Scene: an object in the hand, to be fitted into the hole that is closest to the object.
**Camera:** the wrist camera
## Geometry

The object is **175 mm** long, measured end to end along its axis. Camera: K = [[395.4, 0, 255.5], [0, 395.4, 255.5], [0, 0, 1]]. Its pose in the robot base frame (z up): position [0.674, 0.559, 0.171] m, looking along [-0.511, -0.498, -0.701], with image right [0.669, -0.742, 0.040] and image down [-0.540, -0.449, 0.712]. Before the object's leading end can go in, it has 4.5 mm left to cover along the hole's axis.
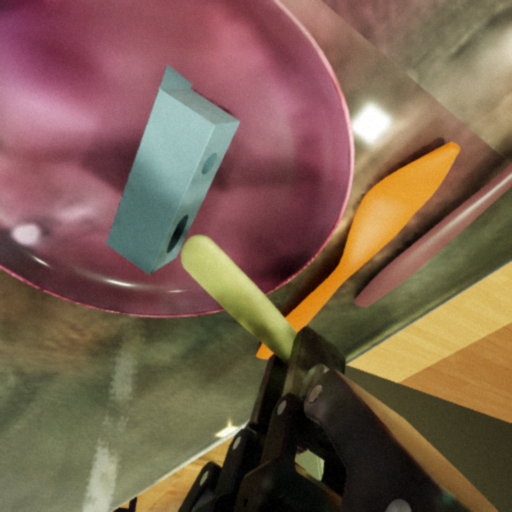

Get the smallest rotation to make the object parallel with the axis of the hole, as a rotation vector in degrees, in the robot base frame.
[7, 6, 5]
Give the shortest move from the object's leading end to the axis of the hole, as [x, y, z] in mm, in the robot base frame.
[1.6, 1.1, 0.8]
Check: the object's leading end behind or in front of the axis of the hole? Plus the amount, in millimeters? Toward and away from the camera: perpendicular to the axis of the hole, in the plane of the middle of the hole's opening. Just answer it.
Behind, 2 mm
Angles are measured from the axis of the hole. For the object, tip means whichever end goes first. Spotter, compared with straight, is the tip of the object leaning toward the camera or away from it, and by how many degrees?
Away from the camera, 2°
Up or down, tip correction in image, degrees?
Down 10°
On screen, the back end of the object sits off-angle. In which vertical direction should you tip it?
Up
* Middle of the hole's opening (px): (177, 234)
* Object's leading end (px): (185, 242)
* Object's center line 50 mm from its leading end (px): (266, 324)
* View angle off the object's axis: 72°
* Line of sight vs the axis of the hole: 73°
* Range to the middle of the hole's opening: 17.6 cm
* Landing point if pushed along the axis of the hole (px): (177, 236)
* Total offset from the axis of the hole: 2 mm
